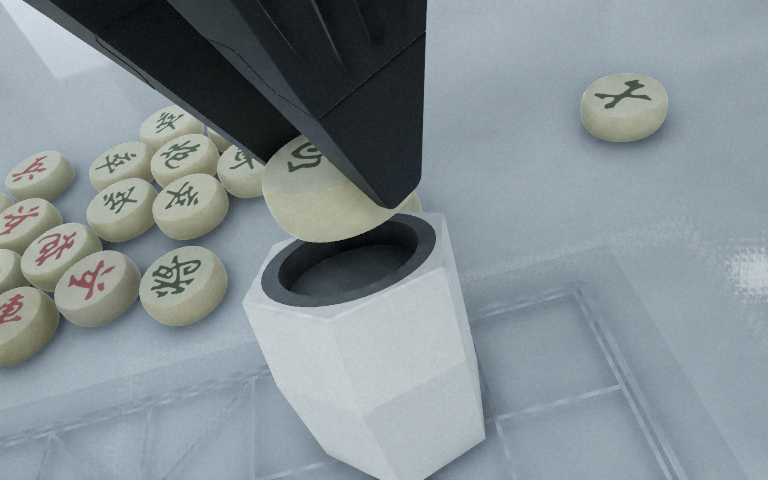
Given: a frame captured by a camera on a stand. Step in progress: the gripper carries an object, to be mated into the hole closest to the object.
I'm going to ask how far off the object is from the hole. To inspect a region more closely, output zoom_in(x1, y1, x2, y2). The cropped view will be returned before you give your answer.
zoom_in(220, 80, 550, 410)
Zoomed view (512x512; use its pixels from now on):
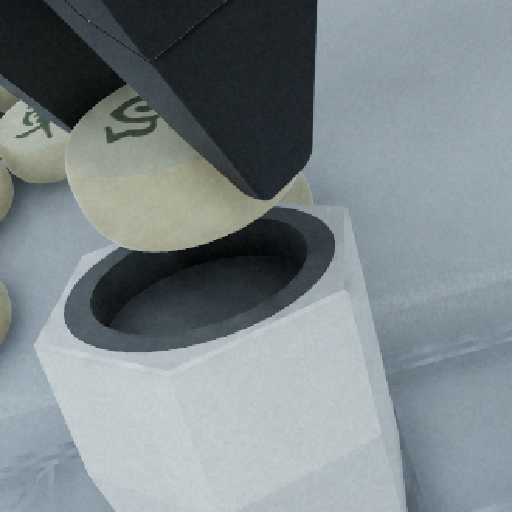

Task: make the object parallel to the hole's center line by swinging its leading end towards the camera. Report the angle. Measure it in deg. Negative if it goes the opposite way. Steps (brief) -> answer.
Leading end at (198, 183)
10 mm back along its center line: (177, 130)
If it were straight, that would be at (181, 125)
The difference has a component of 3.1 px towards the camera
At about 1.94 px/mm, that's 3.1 / 1.94 = 1.6 mm
Its back end leans asin(1.6 / 10) = 9° that way, so its leading end points away from the camera
So: 9

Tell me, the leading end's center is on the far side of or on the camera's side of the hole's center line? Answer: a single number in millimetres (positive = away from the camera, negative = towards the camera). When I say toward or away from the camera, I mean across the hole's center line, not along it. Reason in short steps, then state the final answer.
Leading end at (198, 183), hole at (198, 270)
Gap along the axis ≈ 16.4 mm
Pushed straight in, it lands at (225, 271)
Its miss has a component of 9.1 px towards the camera
Scale that way ≈ 2.63 px/mm
Offset = 9.1 / 2.63 = 3.5 mm
So: -3.5

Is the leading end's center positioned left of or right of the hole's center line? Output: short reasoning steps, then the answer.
Leading end at (198, 183), hole at (198, 270)
Gap along the axis ≈ 16.4 mm
Pushed straight in, it lands at (225, 271)
Its miss has a component of 25.6 px right
Scale that way ≈ 5.96 px/mm
Offset = 25.6 / 5.96 = 4.3 mm
So: right

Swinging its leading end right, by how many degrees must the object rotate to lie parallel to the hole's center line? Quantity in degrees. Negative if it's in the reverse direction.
-5

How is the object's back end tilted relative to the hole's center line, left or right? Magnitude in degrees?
left, 5 degrees

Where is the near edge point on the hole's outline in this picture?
(213, 324)

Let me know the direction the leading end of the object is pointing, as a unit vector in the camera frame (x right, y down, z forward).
[0.29, 0.76, 0.58]
